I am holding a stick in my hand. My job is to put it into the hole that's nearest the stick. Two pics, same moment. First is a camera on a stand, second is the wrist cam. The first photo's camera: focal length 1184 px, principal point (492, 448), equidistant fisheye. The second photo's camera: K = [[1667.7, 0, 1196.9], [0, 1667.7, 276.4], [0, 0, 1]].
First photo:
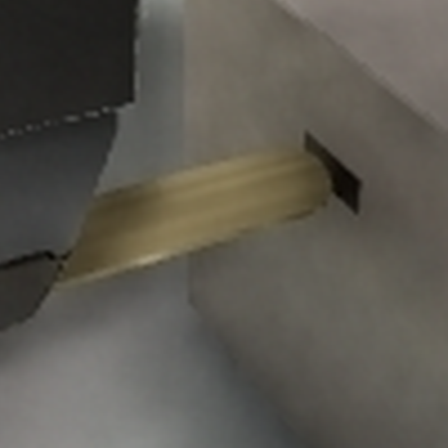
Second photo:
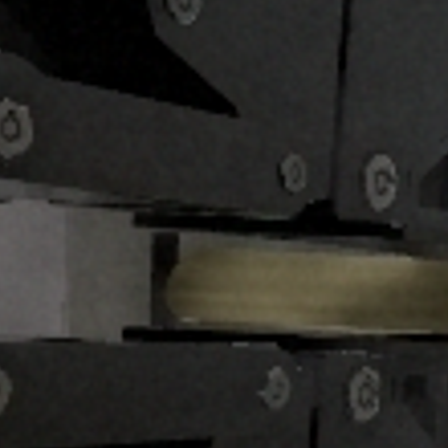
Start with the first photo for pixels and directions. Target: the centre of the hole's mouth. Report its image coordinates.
(331, 172)

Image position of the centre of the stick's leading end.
(325, 173)

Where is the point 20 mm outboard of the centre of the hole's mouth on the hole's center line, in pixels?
(184, 217)

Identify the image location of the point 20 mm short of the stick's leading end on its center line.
(176, 213)

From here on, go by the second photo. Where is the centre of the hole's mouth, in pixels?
(164, 284)

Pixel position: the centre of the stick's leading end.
(171, 284)

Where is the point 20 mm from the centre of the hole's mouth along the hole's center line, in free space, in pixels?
(321, 291)

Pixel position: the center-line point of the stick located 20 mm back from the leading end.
(324, 292)

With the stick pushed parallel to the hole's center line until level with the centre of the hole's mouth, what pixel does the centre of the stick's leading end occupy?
(163, 283)

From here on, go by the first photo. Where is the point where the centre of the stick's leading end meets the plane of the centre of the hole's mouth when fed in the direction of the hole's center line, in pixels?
(331, 171)

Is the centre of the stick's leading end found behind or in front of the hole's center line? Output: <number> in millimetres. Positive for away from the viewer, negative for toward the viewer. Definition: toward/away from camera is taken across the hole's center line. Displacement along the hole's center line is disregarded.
-0.2

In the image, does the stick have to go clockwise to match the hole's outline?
No.

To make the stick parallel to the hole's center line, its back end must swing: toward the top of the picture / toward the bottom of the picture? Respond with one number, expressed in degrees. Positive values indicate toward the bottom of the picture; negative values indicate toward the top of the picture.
+2.0

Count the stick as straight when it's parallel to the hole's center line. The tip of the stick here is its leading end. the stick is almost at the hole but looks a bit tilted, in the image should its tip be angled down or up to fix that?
its tip should be angled up.
